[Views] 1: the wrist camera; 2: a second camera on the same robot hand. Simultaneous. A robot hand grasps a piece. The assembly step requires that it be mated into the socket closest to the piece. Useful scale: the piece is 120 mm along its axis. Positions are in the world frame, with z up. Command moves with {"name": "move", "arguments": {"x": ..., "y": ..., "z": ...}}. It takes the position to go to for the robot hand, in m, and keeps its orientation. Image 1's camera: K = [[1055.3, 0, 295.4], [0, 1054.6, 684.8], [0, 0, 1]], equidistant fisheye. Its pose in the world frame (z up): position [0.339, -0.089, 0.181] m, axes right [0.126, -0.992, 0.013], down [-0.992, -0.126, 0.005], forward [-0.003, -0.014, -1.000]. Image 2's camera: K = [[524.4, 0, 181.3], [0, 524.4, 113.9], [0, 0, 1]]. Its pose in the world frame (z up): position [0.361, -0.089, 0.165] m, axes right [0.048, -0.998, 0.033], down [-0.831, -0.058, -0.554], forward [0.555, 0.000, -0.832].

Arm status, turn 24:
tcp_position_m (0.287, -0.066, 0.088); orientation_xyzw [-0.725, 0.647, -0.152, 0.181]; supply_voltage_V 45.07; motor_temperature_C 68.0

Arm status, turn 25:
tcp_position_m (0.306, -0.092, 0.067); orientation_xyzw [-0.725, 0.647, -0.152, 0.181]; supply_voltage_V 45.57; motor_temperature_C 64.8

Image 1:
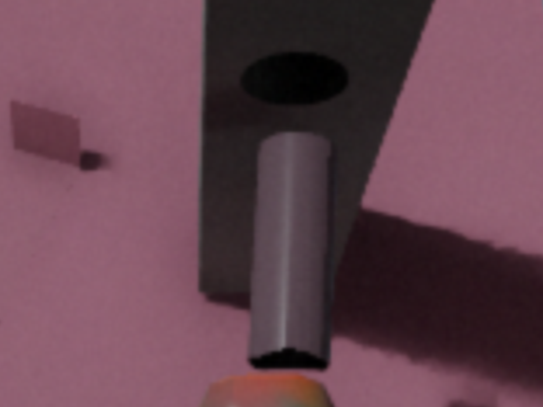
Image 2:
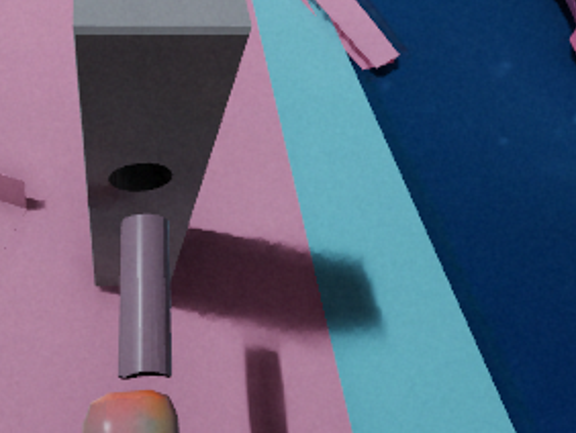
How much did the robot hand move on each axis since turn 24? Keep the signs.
(0.019, -0.026, -0.021)
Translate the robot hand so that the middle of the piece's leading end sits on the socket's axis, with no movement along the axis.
{"name": "move", "arguments": {"x": 0.306, "y": -0.092, "z": 0.070}}
